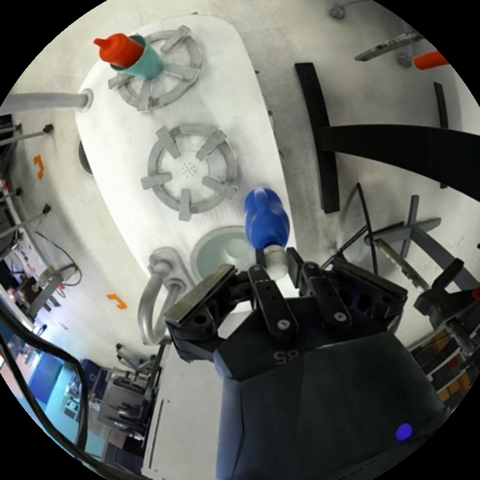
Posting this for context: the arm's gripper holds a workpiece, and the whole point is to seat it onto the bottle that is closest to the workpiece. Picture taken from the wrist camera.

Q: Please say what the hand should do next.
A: Move the workpiece 2 mm towards the camera. Then push it straight on.
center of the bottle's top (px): (272, 249)
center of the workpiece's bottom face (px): (273, 255)
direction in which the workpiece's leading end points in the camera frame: [0.01, -0.50, 0.87]
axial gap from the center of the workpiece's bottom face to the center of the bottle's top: 8 mm
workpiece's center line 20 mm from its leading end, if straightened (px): (276, 269)
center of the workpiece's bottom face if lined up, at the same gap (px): (273, 253)
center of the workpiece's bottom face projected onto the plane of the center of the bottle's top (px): (272, 250)
